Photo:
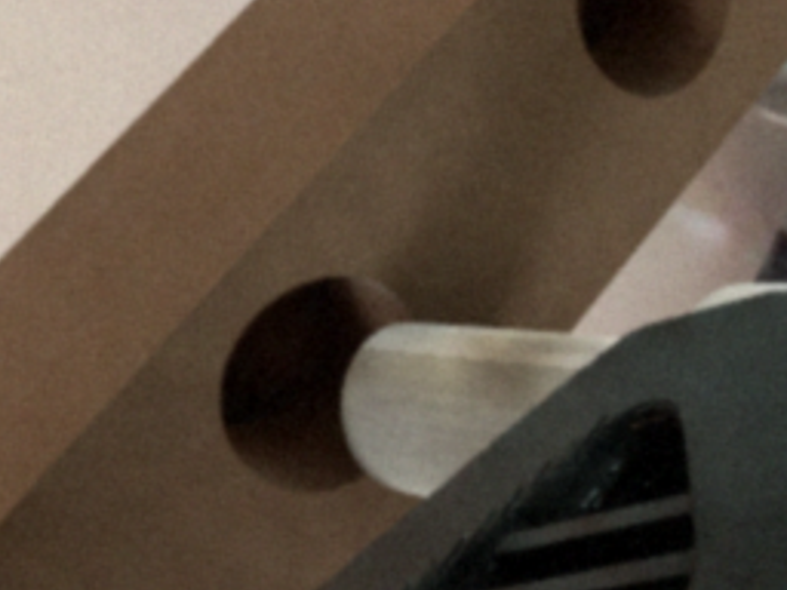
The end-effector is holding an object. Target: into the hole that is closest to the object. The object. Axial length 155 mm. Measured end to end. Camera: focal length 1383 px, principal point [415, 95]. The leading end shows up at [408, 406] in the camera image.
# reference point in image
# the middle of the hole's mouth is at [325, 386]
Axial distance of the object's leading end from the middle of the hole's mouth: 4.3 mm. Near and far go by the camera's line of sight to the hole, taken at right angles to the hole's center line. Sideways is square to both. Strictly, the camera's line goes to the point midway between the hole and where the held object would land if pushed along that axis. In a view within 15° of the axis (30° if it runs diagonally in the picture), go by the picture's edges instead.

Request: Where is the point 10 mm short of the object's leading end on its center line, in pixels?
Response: [471, 415]

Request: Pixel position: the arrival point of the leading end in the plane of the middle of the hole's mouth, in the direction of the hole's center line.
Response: [385, 392]

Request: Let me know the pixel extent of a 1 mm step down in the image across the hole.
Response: 10.4

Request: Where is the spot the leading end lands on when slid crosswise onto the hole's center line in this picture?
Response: [347, 401]

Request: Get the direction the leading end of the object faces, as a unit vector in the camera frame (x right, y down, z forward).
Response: [-0.59, 0.10, 0.80]

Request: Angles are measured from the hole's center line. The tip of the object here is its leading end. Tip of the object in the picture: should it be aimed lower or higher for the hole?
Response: higher

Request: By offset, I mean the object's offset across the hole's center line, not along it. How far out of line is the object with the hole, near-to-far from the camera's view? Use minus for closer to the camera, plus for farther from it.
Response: +7 mm
